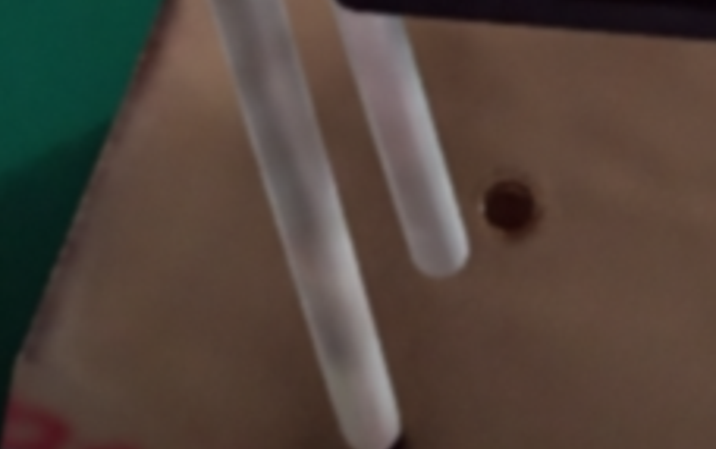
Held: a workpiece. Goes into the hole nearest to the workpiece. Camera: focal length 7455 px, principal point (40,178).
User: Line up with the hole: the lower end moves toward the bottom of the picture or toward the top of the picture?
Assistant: Up
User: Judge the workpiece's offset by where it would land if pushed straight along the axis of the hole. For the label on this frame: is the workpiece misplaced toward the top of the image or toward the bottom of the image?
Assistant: Bottom
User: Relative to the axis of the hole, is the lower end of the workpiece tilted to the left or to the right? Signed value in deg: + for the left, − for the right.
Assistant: -4
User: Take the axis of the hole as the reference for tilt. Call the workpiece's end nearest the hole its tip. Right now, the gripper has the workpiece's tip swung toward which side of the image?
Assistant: Right
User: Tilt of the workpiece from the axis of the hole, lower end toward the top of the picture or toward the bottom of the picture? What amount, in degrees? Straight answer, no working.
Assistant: 1 degree up
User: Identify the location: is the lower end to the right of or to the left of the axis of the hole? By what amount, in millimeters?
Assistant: 5.8 mm left
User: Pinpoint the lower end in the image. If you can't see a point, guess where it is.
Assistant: (440,252)
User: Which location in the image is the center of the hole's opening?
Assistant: (508,206)
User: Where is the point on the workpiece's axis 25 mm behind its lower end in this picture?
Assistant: (417,175)
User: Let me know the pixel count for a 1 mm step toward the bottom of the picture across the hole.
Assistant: 11.3
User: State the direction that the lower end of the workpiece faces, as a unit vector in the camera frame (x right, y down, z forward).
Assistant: [0.13, 0.25, 0.96]
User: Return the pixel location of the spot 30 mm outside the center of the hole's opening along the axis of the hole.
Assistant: (508,109)
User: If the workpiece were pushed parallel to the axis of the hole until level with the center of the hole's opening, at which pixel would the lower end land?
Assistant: (441,285)
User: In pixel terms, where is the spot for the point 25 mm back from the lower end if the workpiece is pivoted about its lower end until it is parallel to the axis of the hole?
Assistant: (437,172)
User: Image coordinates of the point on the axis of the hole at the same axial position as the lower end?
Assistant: (508,171)
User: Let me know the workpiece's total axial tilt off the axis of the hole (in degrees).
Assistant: 4
